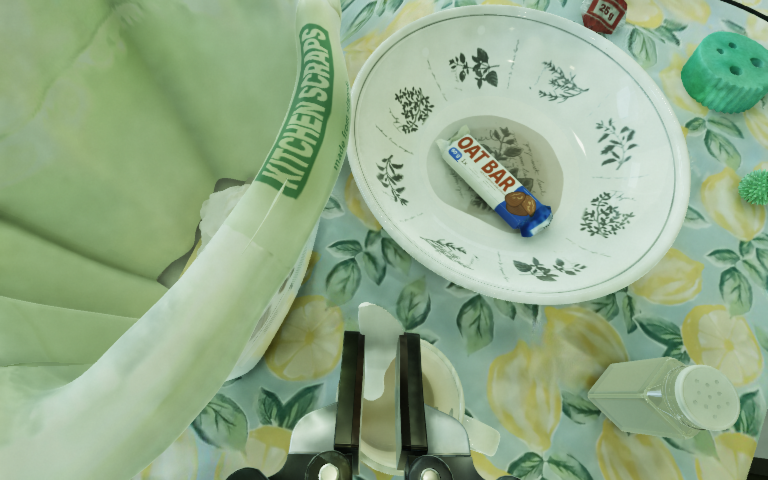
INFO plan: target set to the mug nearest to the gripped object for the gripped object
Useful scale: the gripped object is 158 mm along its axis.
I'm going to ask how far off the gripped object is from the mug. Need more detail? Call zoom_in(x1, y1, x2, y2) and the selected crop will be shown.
zoom_in(210, 140, 550, 480)
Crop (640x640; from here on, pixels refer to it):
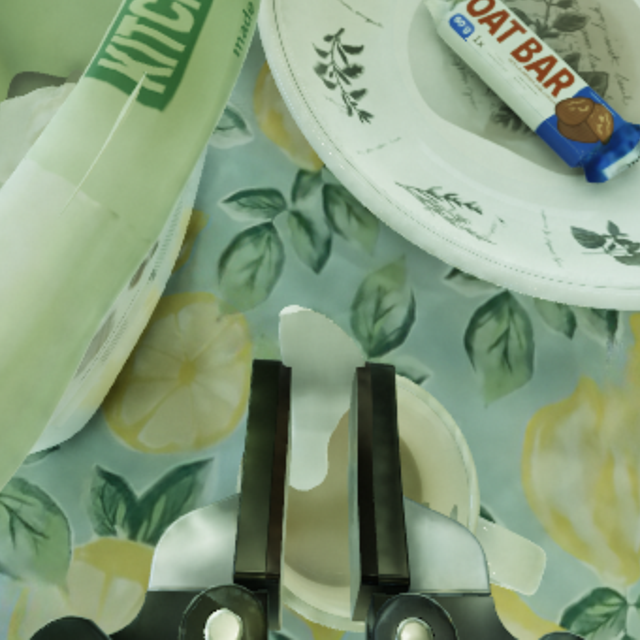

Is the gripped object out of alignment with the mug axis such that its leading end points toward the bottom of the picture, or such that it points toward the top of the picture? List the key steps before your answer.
Leading end at (303, 487)
50 mm back along its center line: (307, 457)
If it were straight, that would be at (307, 484)
The difference has a component of 27.1 px toward the top of the picture
At about 4.01 px/mm, that's 27.1 / 4.01 = 6.8 mm
Its tail end leans asin(6.8 / 50) = 8° that way, so its leading end points toward the bottom of the picture
So: down

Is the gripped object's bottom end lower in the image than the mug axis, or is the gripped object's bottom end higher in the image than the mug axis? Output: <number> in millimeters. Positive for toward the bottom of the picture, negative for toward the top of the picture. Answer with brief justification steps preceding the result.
Leading end at (303, 487), mug at (359, 489)
Gap along the axis ≈ 8.9 mm
Pushed straight in, it lands at (302, 487)
Its miss has a component of 2.4 px toward the top of the picture
Scale that way ≈ 3.19 px/mm
Offset = 2.4 / 3.19 = 0.8 mm
So: -0.8

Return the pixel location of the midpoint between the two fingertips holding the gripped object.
(323, 390)

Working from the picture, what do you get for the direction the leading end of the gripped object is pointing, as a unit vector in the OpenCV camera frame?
[-0.05, 0.51, 0.86]
